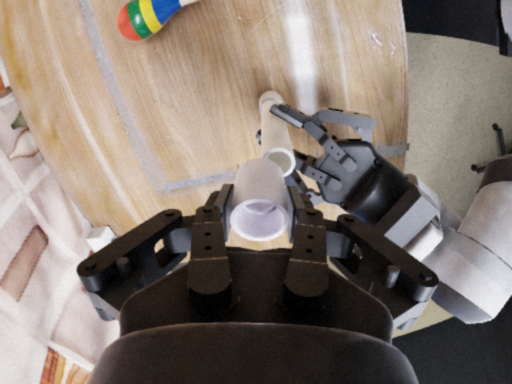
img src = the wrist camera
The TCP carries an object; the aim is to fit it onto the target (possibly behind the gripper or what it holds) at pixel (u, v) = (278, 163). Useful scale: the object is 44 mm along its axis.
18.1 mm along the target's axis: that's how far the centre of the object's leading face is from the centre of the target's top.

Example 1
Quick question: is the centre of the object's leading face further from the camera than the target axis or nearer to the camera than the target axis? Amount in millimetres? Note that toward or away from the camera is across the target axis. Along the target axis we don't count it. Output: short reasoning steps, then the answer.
Leading end at (260, 178), target at (278, 163)
Gap along the axis ≈ 18.1 mm
Pushed straight on, it lands at (260, 165)
Its miss has a component of 1.6 px further from the camera
Scale that way ≈ 1.13 px/mm
Offset = 1.6 / 1.13 = 1.4 mm
Answer: 1.4 mm further

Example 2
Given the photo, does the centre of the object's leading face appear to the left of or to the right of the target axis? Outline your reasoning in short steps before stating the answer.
Leading end at (260, 178), target at (278, 163)
Gap along the axis ≈ 18.1 mm
Pushed straight on, it lands at (260, 165)
Its miss has a component of 17.9 px to the left
Scale that way ≈ 1.3 px/mm
Offset = 17.9 / 1.3 = 13.8 mm
Answer: left
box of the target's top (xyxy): [260, 148, 295, 178]
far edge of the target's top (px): (278, 178)
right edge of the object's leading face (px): (283, 177)
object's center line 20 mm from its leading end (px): (259, 196)
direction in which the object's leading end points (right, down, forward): [0.02, -0.60, 0.80]
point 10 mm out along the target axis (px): (278, 170)
